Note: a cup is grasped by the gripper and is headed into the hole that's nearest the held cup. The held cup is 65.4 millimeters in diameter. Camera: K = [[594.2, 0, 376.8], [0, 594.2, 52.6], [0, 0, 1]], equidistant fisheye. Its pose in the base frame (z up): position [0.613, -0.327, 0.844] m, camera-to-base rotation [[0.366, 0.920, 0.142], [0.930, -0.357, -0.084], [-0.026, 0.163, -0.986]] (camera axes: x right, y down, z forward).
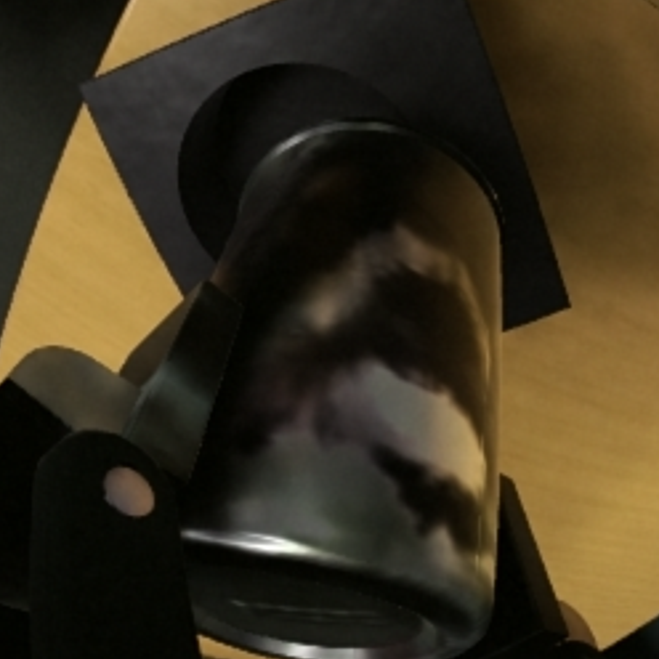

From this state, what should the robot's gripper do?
Tilt the cup's tail end 2.6 degrees right and 7.5 degrees closer to the camera, pivoting on its leading end. Shift the cup 19 mm left and 5 mm closer to the camera. Then guide it straight in.
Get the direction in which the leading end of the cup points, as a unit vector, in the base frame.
[-0.08, 0.11, -0.99]
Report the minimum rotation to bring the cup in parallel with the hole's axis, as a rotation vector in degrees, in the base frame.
[-6, -5, 0]
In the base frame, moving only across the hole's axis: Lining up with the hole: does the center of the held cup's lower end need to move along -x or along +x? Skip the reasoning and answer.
-x
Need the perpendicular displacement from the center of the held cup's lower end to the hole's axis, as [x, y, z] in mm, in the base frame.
[-14.6, -12.7, 0.0]
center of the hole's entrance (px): (301, 193)
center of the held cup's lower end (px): (369, 242)
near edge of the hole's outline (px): (327, 65)
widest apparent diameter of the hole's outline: 261 px
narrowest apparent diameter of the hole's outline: 235 px
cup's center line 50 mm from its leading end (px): (337, 401)
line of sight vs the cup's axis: 35.0 degrees
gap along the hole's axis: 8 mm
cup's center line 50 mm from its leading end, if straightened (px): (358, 379)
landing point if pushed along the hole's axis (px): (371, 227)
